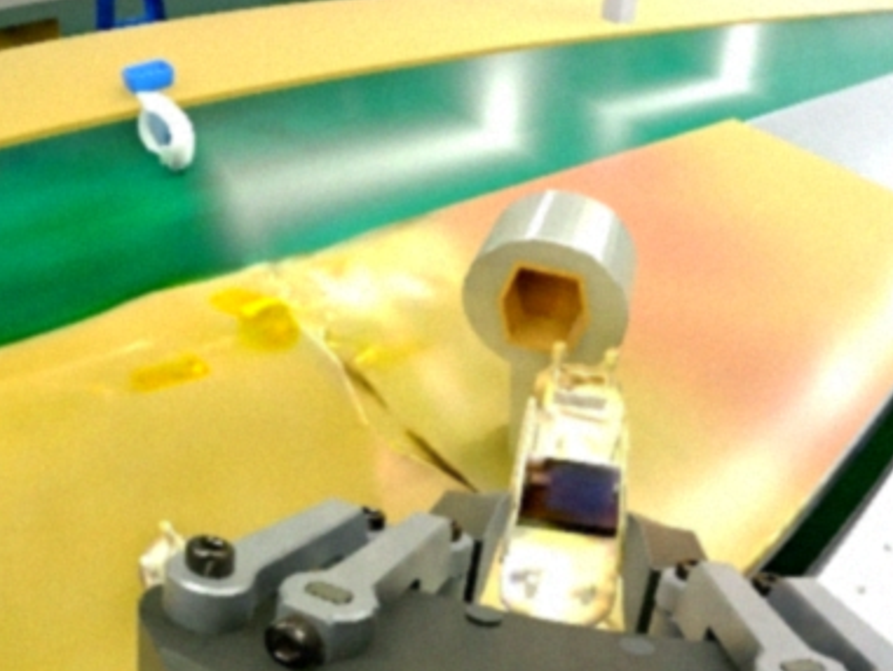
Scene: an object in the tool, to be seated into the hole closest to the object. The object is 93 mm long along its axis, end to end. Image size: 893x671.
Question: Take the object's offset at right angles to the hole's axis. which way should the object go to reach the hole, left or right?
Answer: left
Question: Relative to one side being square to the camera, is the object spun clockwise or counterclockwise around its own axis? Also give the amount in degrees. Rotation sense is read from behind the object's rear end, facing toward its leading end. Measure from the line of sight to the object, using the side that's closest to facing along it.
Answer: 4 degrees clockwise
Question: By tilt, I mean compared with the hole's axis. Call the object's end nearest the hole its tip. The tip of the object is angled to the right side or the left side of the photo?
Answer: It is angled to the left side.
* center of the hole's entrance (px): (543, 311)
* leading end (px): (581, 366)
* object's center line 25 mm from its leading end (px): (575, 422)
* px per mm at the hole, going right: 2.8
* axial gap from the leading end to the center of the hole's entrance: 0.0225 m
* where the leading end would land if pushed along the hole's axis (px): (591, 325)
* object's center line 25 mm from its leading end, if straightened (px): (567, 420)
